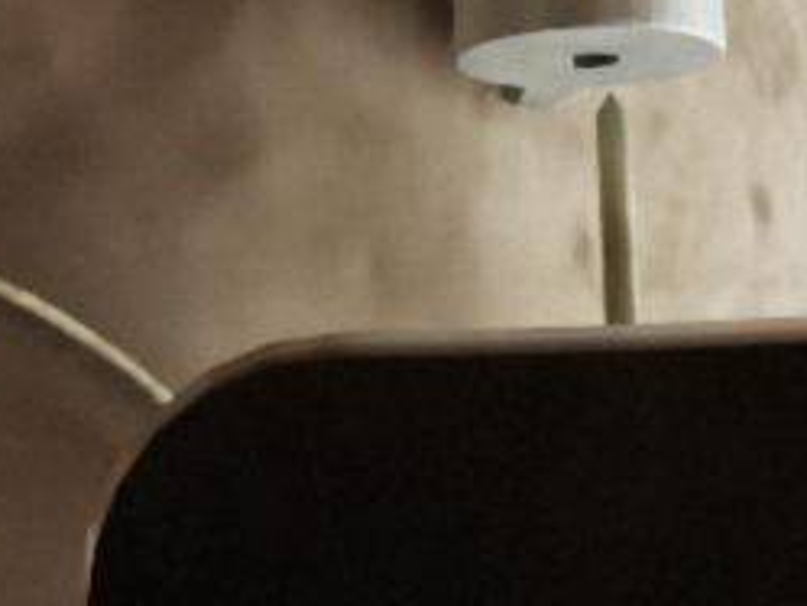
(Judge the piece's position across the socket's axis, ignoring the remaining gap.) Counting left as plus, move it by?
2.3 mm
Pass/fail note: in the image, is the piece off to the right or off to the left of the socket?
Off to the right
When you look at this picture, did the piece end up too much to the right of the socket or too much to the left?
right
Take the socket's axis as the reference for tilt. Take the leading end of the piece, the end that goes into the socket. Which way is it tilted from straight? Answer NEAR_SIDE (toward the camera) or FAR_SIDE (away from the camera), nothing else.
FAR_SIDE
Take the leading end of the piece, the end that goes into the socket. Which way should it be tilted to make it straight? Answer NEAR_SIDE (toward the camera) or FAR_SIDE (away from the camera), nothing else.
NEAR_SIDE
